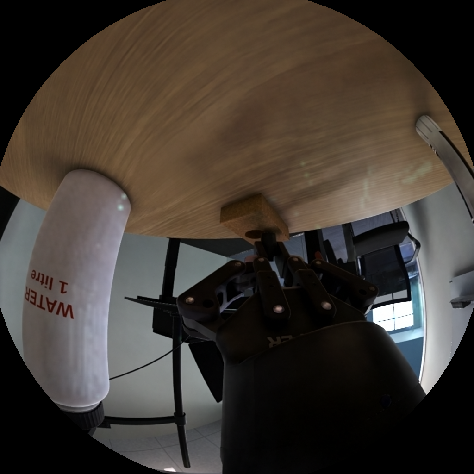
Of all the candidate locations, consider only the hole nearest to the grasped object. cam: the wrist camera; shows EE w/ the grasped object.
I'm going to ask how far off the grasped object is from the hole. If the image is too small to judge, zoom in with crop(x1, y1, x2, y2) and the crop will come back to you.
crop(210, 220, 310, 320)
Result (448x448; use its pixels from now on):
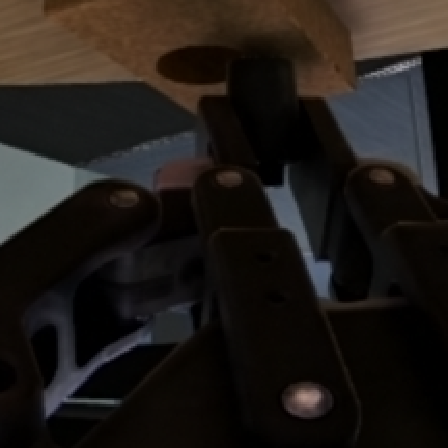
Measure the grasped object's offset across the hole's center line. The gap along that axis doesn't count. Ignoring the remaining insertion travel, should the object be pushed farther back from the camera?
Yes.
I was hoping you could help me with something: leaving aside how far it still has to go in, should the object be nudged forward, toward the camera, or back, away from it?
back
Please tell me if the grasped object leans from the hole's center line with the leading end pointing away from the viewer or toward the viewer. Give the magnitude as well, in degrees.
toward, 14°
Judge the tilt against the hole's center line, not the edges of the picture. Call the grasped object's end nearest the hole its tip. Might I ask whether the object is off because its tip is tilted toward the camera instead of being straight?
Yes
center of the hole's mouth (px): (202, 65)
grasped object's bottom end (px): (260, 62)
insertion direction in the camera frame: [0.02, -0.91, 0.41]
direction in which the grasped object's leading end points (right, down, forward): [0.01, -0.99, 0.17]
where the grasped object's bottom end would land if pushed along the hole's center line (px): (259, 50)
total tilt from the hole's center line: 15°
